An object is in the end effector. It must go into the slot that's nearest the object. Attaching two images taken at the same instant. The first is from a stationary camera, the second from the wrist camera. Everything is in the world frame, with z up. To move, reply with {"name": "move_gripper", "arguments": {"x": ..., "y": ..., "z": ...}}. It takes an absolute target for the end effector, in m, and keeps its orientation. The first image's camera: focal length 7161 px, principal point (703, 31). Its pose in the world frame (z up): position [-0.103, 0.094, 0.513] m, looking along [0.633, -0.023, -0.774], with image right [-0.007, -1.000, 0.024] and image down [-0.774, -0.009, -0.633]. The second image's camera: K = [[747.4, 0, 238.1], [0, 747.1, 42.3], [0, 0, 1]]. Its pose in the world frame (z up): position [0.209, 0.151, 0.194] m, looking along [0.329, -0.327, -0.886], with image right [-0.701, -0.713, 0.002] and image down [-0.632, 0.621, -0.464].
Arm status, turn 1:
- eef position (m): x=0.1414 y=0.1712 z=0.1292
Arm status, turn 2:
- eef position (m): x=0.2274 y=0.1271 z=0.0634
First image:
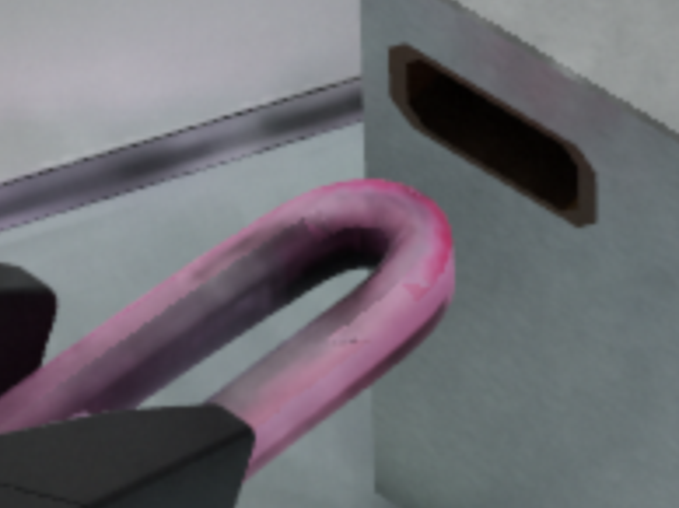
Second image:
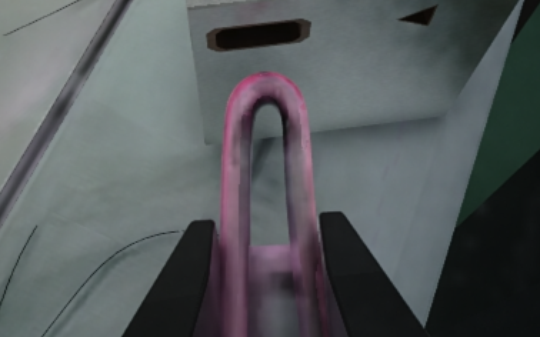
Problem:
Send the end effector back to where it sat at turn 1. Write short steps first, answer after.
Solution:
Now at x=0.2274 y=0.1271 z=0.0634
Move by x=-0.0860 y=0.0441 z=0.0658
x: 0.2274 - 0.0860 = 0.1414
y: 0.1271 + 0.0441 = 0.1712
z: 0.0634 + 0.0658 = 0.1292
So: {"name": "move_gripper", "arguments": {"x": 0.1414, "y": 0.1712, "z": 0.1292}}

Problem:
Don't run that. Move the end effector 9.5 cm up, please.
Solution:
{"name": "move_gripper", "arguments": {"x": 0.2274, "y": 0.1271, "z": 0.1584}}
